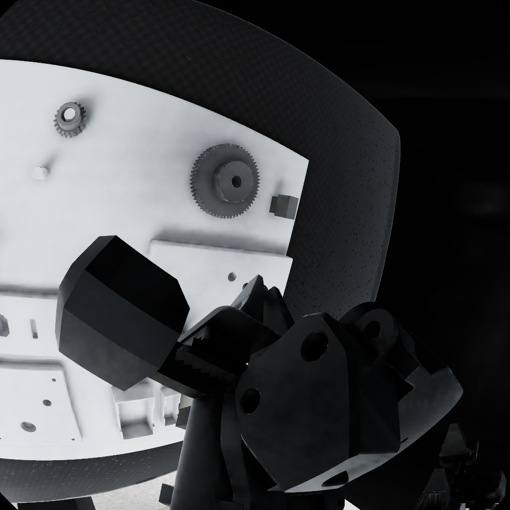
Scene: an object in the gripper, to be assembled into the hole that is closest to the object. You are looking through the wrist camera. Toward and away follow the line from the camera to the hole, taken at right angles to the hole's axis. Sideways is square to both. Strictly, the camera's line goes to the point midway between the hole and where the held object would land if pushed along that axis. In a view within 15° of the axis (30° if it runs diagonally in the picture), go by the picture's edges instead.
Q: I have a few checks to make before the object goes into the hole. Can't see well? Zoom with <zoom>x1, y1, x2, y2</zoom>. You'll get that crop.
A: <zoom>190, 230, 290, 330</zoom>
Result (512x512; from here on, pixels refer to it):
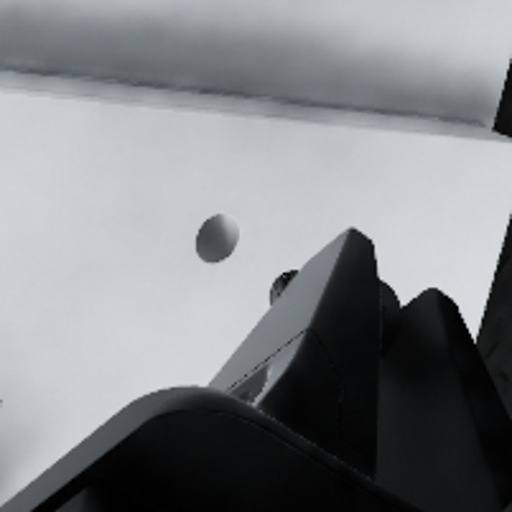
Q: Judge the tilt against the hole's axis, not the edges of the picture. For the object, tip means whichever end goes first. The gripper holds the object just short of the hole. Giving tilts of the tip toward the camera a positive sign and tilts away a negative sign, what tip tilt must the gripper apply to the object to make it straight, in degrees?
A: +22°
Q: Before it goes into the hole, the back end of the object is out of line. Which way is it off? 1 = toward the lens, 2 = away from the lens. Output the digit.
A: 1
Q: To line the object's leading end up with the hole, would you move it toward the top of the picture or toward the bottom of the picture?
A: up
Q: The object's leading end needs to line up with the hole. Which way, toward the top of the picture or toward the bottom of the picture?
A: up
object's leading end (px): [291, 295]
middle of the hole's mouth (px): [218, 238]
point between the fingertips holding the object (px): [368, 278]
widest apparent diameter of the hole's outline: 51 px
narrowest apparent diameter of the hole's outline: 39 px
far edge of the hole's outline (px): [234, 249]
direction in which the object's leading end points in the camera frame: [-0.38, 0.00, 0.92]
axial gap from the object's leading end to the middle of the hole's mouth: 23.1 mm
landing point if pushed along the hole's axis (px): [213, 246]
